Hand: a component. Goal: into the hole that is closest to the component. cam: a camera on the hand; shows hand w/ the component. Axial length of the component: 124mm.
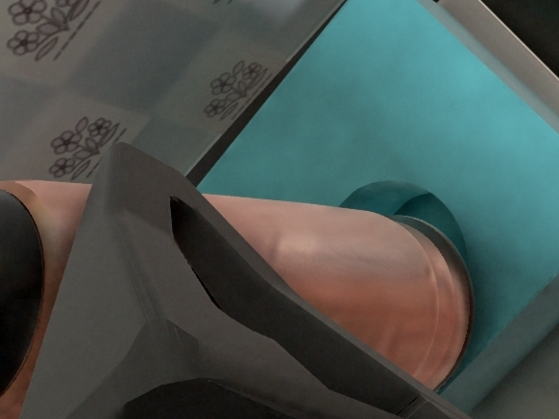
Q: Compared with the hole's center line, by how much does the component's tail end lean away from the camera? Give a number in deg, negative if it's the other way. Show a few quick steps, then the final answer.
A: Leading end at (392, 309)
50 mm back along its center line: (265, 306)
If it were straight, that would be at (276, 314)
The difference has a component of 11.6 px away from the camera
At about 4.01 px/mm, that's 11.6 / 4.01 = 2.9 mm
Its tail end leans asin(2.9 / 50) = 3° that way, so its leading end points towards the camera
Answer: +3
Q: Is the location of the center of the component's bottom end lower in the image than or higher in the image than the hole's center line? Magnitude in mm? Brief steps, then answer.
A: Leading end at (392, 309), hole at (384, 271)
Gap along the axis ≈ 9.3 mm
Pushed straight in, it lands at (409, 308)
Its miss has a component of 37.4 px down in the image
Scale that way ≈ 3.84 px/mm
Offset = 37.4 / 3.84 = 9.7 mm
Answer: Lower, 9.7 mm
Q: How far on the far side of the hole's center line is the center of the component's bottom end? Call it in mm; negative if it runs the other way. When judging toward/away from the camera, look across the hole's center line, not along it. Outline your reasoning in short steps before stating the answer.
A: Leading end at (392, 309), hole at (384, 271)
Gap along the axis ≈ 9.3 mm
Pushed straight in, it lands at (409, 308)
Its miss has a component of 25.3 px towards the camera
Scale that way ≈ 3.36 px/mm
Offset = 25.3 / 3.36 = 7.5 mm
Answer: -7.5
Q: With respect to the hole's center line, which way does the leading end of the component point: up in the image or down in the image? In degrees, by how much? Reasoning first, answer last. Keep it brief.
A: Leading end at (392, 309)
50 mm back along its center line: (265, 306)
If it were straight, that would be at (276, 314)
The difference has a component of 8.2 px up in the image
At about 5.0 px/mm, that's 8.2 / 5.0 = 1.6 mm
Its tail end leans asin(1.6 / 50) = 2° that way, so its leading end points down in the image
Answer: Down, 2°
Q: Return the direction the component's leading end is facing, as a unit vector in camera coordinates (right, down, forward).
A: [0.54, 0.17, 0.82]
